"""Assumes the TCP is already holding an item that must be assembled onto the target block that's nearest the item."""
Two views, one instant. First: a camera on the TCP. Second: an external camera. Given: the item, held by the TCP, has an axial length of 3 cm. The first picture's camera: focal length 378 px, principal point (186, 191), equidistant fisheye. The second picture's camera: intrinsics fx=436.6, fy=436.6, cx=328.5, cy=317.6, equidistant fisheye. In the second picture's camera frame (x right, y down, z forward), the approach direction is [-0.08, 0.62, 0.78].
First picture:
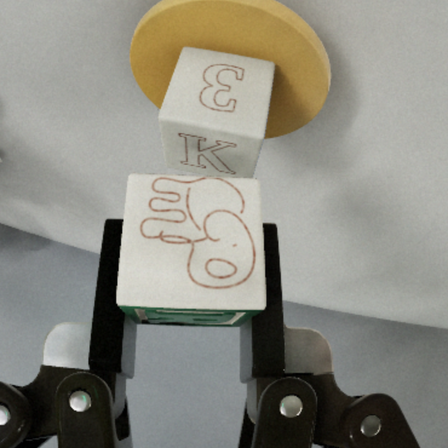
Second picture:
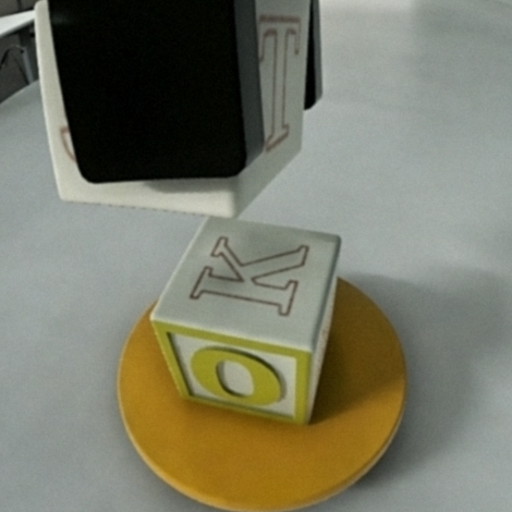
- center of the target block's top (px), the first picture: (208, 154)
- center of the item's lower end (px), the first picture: (191, 202)
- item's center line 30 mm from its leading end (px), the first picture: (188, 318)
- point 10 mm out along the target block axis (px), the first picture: (201, 183)
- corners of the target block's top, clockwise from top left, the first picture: (156, 116), (264, 138), (250, 186), (164, 168)
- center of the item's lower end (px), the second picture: (188, 172)
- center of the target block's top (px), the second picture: (251, 270)
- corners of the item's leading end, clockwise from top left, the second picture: (57, 204), (159, 143), (303, 153), (238, 224)
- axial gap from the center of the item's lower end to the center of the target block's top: 20.5 mm
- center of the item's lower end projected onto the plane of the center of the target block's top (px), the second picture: (202, 263)
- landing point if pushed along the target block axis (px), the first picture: (208, 137)
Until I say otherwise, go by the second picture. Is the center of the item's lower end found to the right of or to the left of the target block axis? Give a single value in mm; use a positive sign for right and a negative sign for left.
-9.1
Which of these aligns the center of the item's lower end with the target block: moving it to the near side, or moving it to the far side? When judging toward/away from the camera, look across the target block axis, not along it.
near side
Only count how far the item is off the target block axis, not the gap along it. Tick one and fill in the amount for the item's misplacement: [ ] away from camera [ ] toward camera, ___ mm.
Away from camera, 3.8 mm
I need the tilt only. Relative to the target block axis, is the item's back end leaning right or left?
right
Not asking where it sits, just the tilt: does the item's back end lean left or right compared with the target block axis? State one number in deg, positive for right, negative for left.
+3
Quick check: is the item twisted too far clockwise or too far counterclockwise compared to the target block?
clockwise
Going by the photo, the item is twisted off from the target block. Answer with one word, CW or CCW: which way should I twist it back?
CCW
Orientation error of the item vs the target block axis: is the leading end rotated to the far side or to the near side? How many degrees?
near side, 12 degrees
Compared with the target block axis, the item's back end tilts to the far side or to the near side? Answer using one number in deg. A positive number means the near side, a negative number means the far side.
-12
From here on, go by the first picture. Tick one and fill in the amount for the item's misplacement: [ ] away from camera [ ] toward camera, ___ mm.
Toward camera, 9.7 mm
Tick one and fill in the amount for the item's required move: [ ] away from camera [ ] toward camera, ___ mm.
Away from camera, 9.7 mm
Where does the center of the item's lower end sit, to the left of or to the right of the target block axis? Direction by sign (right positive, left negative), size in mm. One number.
-1.3
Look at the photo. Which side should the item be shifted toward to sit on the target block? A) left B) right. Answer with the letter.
B
